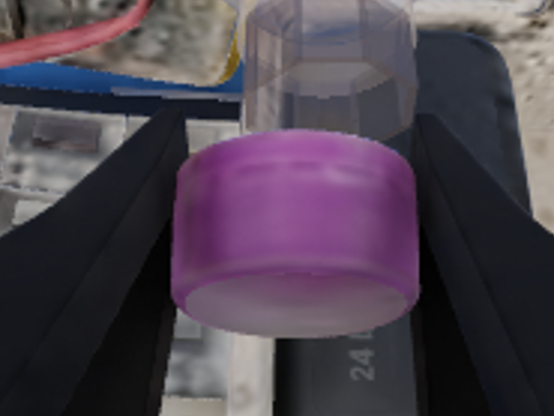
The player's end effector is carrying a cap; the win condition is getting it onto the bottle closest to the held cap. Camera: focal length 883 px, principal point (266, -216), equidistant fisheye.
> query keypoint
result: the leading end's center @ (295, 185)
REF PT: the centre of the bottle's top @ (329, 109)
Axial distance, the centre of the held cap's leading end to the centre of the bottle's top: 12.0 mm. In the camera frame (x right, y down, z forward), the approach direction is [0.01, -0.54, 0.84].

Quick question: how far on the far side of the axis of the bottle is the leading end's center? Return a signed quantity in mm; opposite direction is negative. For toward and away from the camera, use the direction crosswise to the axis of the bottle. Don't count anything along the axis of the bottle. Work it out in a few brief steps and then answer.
Leading end at (295, 185), bottle at (329, 109)
Gap along the axis ≈ 12.0 mm
Pushed straight on, it lands at (295, 110)
Its miss has a component of 0.2 px away from the camera
Scale that way ≈ 4.25 px/mm
Offset = 0.2 / 4.25 = 0.0 mm
Answer: 0.0
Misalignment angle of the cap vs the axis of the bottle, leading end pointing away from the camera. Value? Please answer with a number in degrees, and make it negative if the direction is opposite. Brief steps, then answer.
If it were straight, the cap would be seen about 59° from end-on
It's seen about 64° from end-on
Its rear end leans 64 - 59 = 5° away from the camera, so its leading end points towards the camera
Answer: -5
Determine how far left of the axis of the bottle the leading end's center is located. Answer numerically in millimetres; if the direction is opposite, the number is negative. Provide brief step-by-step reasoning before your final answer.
Leading end at (295, 185), bottle at (329, 109)
Gap along the axis ≈ 12.0 mm
Pushed straight on, it lands at (295, 110)
Its miss has a component of 34.8 px left
Scale that way ≈ 7.41 px/mm
Offset = 34.8 / 7.41 = 4.7 mm
Answer: 4.7
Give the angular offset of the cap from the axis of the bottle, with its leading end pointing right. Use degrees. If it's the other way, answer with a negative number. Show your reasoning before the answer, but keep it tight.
Leading end at (295, 185)
10 mm back along its center line: (295, 256)
If it were straight, that would be at (296, 253)
The difference has a component of 0.7 px left
At about 8.35 px/mm, that's 0.7 / 8.35 = 0.1 mm
Its rear end leans asin(0.1 / 10) = 1° that way, so its leading end points right
Answer: 1
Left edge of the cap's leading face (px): (177, 184)
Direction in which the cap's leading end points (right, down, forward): [0.02, -0.62, 0.79]
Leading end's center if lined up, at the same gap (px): (332, 183)
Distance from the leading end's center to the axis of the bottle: 4.7 mm
